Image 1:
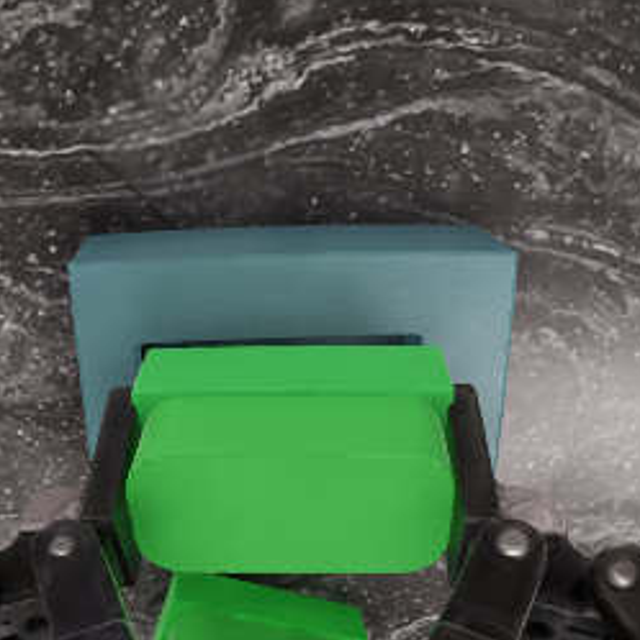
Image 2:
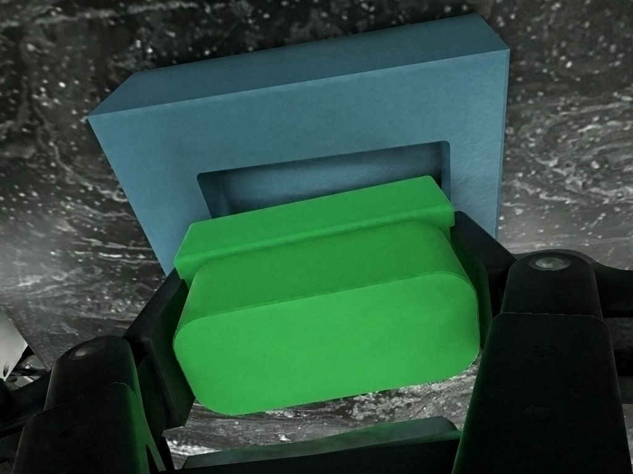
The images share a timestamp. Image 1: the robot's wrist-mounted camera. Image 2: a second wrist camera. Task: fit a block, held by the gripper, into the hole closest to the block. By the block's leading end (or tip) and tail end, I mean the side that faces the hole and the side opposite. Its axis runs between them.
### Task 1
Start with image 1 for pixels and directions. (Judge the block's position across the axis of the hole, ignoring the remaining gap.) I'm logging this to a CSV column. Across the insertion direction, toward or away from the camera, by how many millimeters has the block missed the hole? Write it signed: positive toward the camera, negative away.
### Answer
4.0

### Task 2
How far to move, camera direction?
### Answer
4.0 mm away from the camera.

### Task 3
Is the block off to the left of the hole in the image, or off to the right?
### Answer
It's off to the right.

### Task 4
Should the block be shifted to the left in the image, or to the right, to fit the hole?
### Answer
It should be shifted to the left.

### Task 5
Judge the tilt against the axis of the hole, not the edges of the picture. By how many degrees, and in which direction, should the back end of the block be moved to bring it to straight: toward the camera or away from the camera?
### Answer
6°, toward the camera

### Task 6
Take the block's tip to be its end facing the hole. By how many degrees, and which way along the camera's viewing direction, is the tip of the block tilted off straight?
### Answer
6° toward the camera

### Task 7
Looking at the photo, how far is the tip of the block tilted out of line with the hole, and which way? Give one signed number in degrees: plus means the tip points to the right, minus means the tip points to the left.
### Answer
8°

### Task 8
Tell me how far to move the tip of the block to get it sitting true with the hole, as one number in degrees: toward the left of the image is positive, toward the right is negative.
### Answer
8°

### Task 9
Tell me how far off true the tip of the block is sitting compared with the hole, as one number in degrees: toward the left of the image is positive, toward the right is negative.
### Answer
-8°
